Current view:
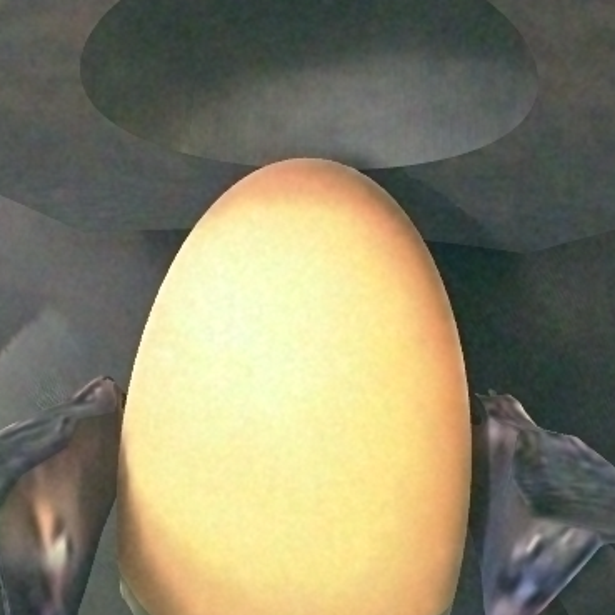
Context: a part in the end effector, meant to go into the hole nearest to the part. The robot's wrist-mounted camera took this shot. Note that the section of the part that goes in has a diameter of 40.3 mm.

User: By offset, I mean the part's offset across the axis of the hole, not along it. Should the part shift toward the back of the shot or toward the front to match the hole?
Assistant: Toward the front
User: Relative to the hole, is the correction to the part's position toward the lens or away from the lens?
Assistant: Toward the lens
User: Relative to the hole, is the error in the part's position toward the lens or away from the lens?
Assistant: Away from the lens
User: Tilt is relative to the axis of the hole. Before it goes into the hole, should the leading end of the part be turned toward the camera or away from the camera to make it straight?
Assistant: away
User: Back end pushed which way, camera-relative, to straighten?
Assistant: Toward the camera.
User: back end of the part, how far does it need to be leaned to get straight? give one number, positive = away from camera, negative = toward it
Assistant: -2°
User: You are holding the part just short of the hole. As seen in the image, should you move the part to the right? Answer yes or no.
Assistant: No
